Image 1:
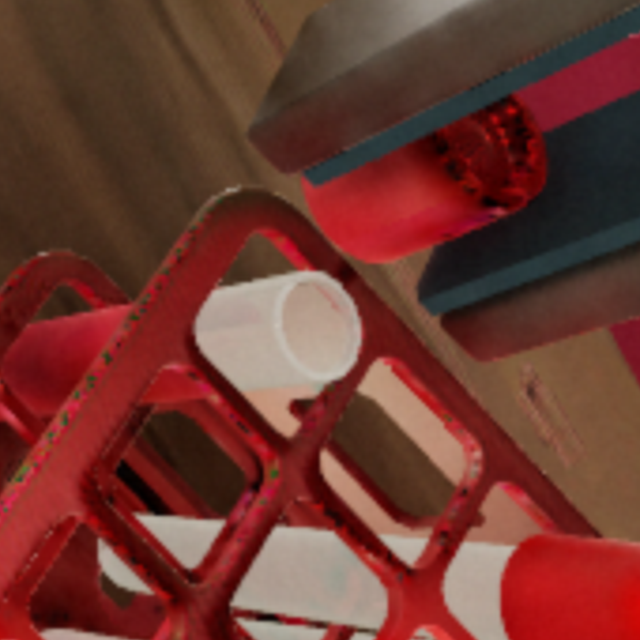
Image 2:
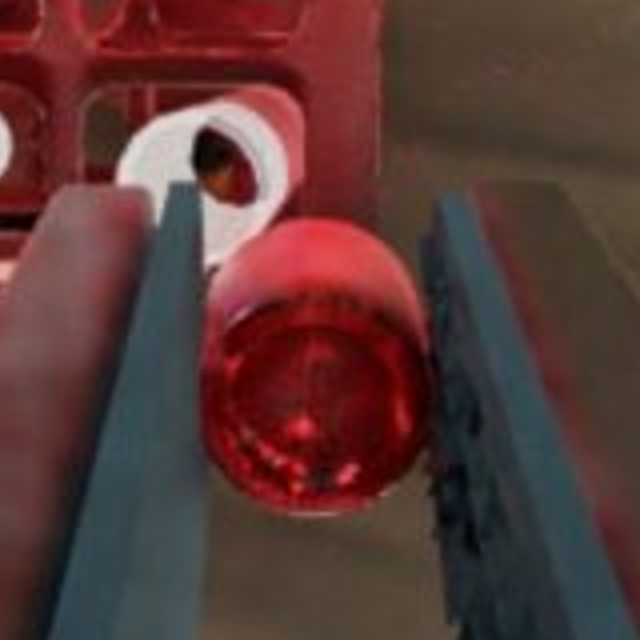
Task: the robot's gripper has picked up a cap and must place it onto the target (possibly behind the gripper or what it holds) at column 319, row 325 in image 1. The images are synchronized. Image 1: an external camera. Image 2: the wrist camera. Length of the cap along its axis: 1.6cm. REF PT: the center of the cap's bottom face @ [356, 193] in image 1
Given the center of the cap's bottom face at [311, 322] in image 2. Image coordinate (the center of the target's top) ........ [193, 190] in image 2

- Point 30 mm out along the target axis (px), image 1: [576, 285]
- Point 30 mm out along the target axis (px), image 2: [120, 243]
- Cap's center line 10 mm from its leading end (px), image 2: [313, 373]
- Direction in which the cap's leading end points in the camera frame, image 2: [0.00, -0.34, 0.94]
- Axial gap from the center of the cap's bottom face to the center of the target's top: 8.0 mm
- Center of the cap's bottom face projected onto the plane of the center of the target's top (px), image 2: [317, 302]
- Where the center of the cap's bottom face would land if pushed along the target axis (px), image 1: [297, 208]

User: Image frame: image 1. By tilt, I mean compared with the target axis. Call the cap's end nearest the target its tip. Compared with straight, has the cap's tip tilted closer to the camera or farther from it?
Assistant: Closer to the camera.

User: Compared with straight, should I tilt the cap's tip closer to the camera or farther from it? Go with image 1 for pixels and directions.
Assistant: Farther from the camera.

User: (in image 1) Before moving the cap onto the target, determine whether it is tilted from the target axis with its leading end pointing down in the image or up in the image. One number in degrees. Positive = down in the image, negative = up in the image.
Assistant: 8

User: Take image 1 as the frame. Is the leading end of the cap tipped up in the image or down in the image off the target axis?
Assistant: Down

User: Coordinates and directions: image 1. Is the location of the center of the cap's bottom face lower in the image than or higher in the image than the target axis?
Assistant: Higher
